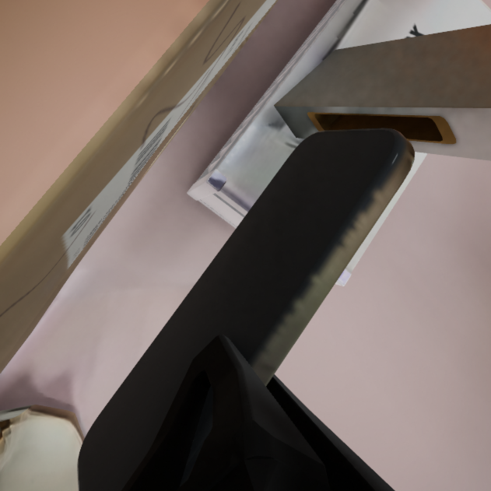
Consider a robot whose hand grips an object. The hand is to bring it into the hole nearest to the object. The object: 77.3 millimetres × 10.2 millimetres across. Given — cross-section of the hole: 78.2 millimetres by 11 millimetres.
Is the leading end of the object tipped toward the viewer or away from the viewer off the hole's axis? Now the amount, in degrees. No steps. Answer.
toward, 5°

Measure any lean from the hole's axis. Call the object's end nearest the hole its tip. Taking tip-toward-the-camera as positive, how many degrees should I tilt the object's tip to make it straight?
-5 degrees

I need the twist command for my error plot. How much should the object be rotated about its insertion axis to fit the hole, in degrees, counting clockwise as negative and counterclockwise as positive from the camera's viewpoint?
-6°

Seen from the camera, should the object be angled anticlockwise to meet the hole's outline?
No

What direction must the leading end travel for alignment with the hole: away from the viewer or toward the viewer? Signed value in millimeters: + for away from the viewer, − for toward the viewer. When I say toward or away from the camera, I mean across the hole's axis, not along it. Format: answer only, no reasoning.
6.7

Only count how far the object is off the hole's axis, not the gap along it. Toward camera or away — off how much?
6.7 mm toward the camera.

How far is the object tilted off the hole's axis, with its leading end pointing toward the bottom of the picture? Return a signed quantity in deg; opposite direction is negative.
-9

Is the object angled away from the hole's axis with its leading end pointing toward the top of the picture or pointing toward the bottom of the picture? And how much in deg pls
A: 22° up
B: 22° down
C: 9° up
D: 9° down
C
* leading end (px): [359, 135]
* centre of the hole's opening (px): [369, 125]
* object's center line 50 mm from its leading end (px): [287, 236]
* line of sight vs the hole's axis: 62°
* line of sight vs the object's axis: 69°
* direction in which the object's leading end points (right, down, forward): [0.57, -0.80, 0.19]
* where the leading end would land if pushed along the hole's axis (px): [374, 120]
